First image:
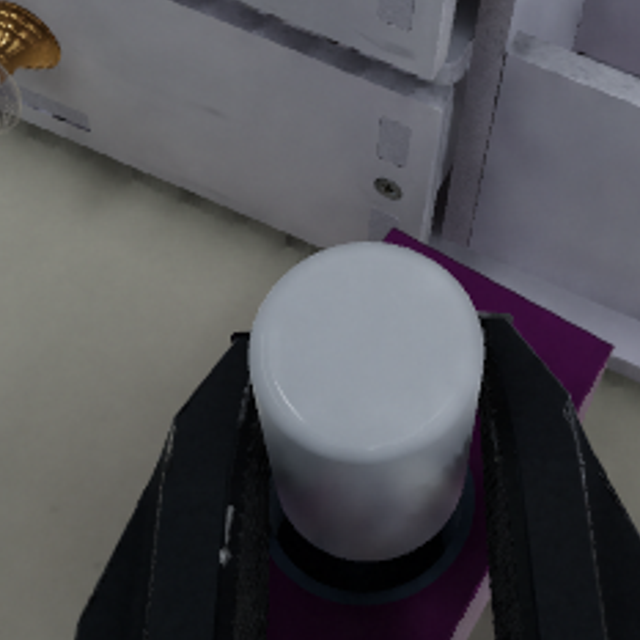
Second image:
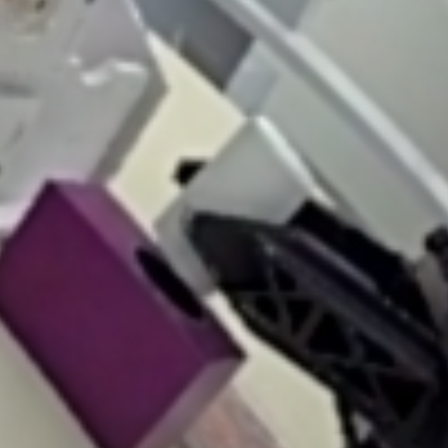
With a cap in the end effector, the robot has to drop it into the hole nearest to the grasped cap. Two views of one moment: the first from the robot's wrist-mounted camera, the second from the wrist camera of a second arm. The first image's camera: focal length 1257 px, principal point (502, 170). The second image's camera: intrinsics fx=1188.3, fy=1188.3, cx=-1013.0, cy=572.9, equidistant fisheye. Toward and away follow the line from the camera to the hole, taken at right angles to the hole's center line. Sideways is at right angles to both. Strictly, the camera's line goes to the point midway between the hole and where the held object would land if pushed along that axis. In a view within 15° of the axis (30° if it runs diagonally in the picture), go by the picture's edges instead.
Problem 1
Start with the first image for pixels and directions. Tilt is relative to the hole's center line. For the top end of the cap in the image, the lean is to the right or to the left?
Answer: left
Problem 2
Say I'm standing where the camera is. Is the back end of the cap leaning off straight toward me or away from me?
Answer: Toward
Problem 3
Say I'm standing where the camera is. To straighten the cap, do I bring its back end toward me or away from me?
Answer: Away
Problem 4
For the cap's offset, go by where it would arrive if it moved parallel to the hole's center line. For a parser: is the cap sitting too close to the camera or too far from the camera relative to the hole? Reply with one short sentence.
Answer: It is too far from the camera.
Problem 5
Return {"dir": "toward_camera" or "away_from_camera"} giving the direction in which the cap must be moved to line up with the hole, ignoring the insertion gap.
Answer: {"dir": "toward_camera"}
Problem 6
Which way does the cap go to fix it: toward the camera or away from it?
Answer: Toward the camera, 1.0 mm.
